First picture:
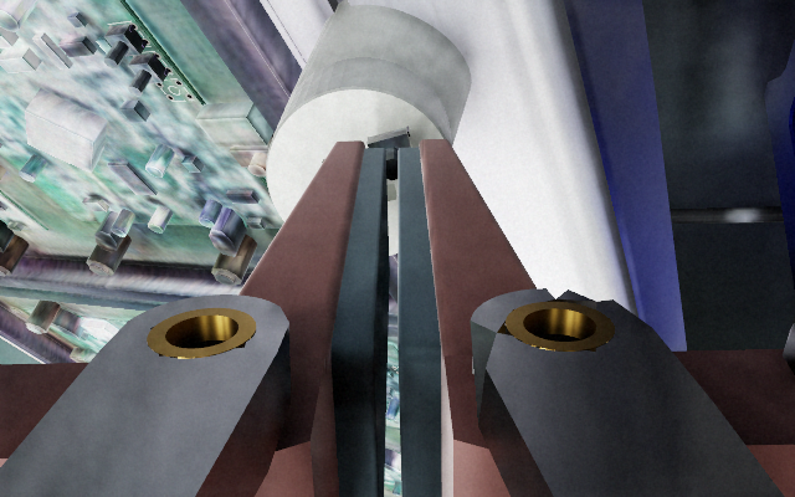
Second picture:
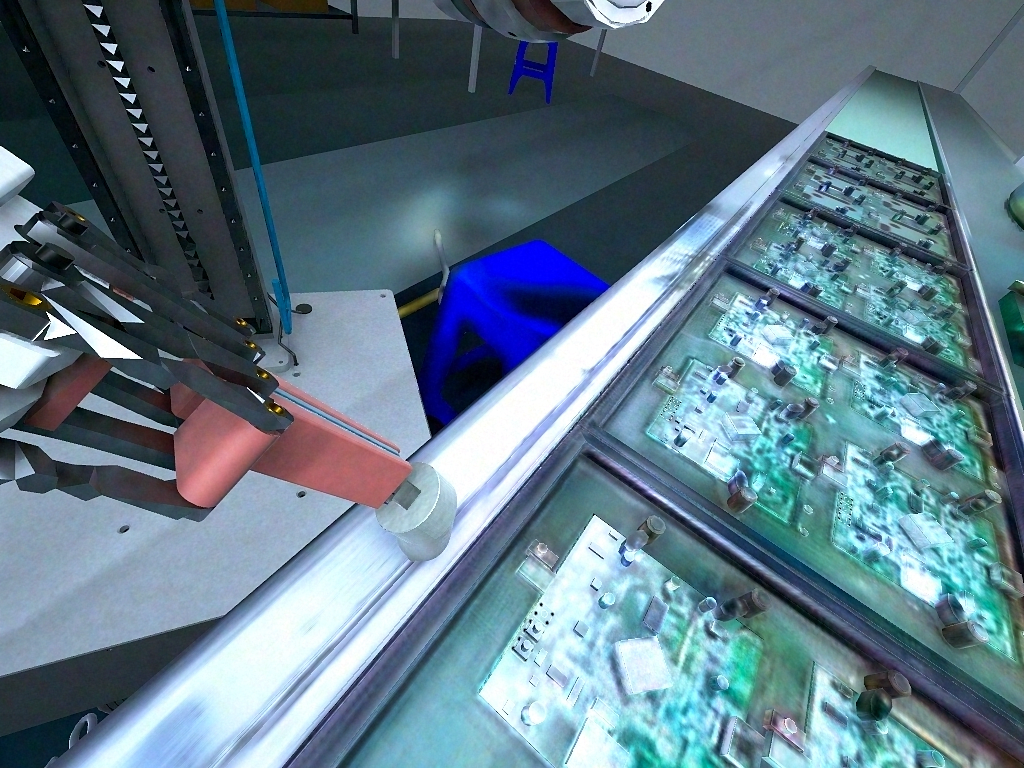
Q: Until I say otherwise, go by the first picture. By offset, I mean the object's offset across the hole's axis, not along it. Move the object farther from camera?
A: Yes
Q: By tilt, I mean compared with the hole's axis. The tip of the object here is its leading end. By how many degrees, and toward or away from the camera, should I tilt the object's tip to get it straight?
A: 6 degrees, toward the camera.
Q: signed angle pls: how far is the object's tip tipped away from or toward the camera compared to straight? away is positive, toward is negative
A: +6°
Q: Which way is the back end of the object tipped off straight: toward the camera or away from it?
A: The back end is tipped toward the camera.
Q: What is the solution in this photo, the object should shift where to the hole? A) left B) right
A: A
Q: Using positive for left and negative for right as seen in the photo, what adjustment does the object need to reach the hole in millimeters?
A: +4.5 mm
